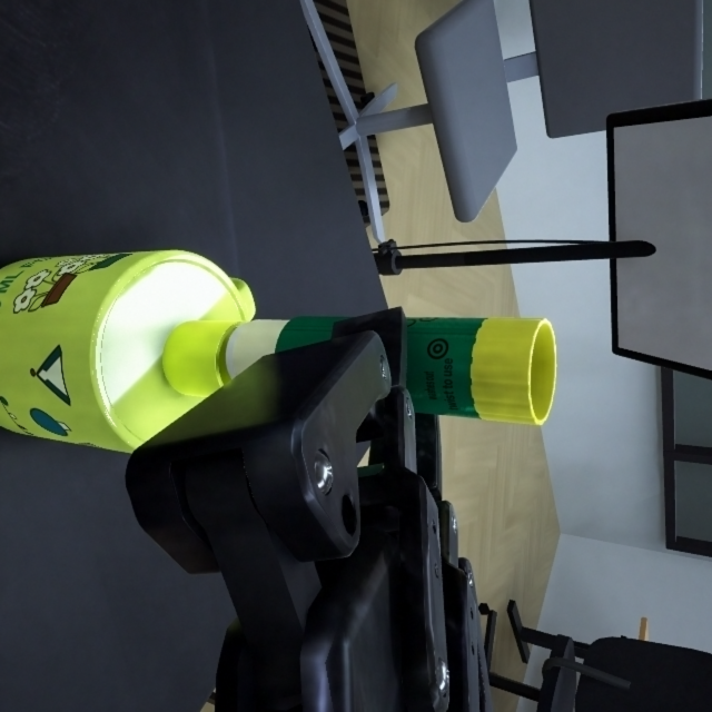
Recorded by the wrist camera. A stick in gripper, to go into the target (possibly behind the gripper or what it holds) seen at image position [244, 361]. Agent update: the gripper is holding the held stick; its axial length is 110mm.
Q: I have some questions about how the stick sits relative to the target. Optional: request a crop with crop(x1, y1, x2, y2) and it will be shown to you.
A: crop(150, 160, 510, 520)
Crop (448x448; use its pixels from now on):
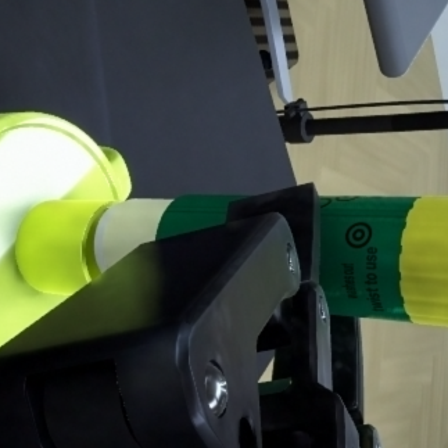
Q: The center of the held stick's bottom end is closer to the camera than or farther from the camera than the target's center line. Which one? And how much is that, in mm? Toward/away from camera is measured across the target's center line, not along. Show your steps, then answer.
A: Leading end at (121, 243), target at (117, 250)
Gap along the axis ≈ 2.9 mm
Pushed straight in, it lands at (114, 243)
Its miss has a component of 3.6 px closer to the camera
Scale that way ≈ 2.26 px/mm
Offset = 3.6 / 2.26 = 1.6 mm
Answer: 1.6 mm closer
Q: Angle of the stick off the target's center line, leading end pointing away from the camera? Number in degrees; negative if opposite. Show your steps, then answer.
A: If it were straight, the stick would be seen about 48° from end-on
It's seen about 48° from end-on
Its back end leans 48 - 48 = 0°
Answer: 0
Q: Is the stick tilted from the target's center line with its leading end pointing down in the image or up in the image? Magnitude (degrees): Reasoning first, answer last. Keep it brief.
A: Leading end at (121, 243)
50 mm back along its center line: (263, 251)
If it were straight, that would be at (263, 250)
The difference has a component of 0.8 px down in the image
At about 3.76 px/mm, that's 0.8 / 3.76 = 0.2 mm
Its back end leans asin(0.2 / 50) = 0° that way
Answer: 0°
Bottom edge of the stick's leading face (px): (119, 284)
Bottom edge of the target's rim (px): (115, 296)
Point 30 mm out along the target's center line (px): (196, 254)
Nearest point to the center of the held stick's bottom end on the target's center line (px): (124, 250)
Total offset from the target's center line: 2.7 mm
